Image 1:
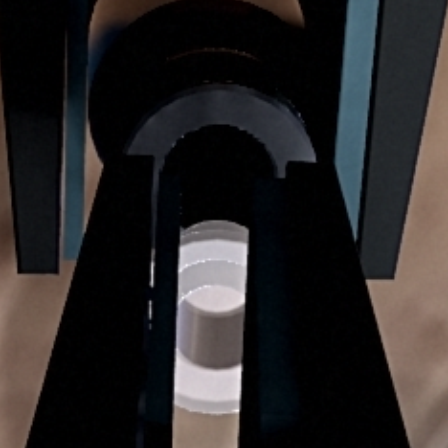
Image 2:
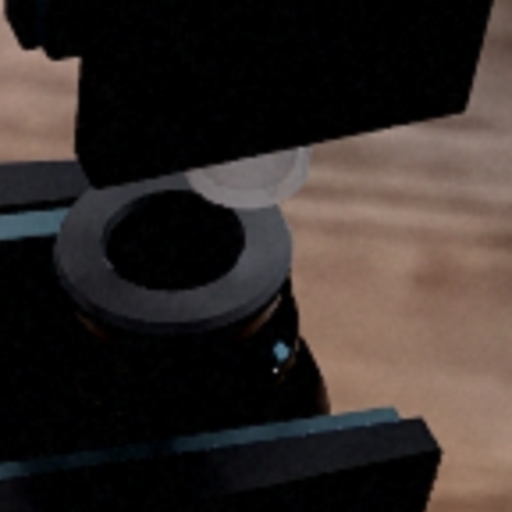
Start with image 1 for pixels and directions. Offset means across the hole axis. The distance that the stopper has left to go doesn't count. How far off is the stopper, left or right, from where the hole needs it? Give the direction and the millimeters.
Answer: 1 mm left

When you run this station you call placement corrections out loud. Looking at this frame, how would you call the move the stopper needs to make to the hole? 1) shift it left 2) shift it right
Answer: 2

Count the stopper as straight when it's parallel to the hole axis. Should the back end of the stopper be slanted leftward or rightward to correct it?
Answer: It should be slanted rightward.

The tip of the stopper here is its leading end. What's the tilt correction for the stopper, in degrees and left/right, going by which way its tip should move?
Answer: 3° left

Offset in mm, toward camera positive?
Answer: -6 mm
